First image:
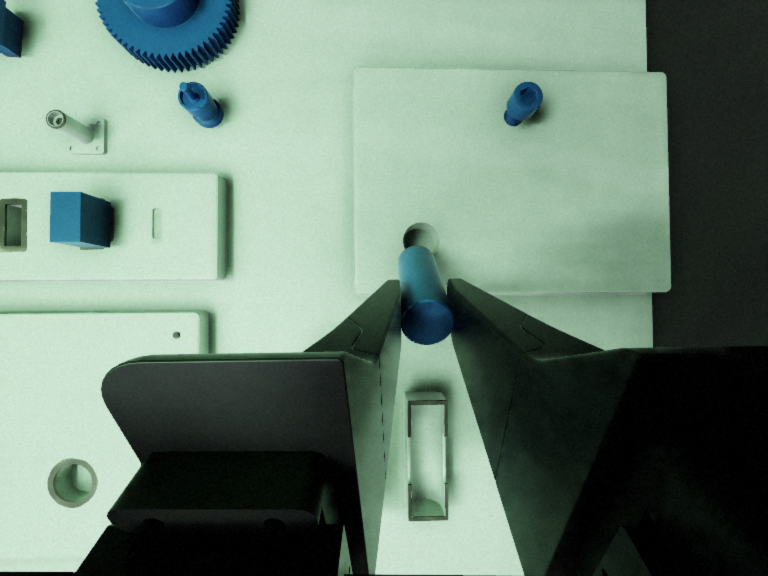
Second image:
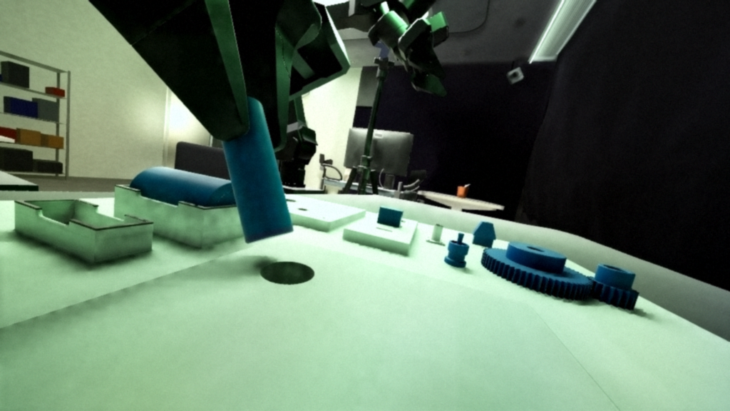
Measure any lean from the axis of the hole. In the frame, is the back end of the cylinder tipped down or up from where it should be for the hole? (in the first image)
down
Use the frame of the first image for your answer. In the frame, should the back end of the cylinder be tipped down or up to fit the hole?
up
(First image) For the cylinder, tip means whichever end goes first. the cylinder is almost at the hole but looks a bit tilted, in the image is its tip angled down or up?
its tip is angled up.
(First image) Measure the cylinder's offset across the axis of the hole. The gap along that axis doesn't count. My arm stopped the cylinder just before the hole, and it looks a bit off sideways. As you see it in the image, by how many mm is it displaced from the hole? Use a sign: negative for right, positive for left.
+3.6 mm
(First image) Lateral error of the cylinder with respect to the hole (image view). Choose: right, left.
Left
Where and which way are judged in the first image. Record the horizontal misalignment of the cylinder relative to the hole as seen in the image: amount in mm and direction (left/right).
3.6 mm left
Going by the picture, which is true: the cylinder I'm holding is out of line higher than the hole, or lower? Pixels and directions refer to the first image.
lower
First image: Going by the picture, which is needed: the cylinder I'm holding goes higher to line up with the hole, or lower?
higher
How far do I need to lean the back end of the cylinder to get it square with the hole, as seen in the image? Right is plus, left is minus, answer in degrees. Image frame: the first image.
3°
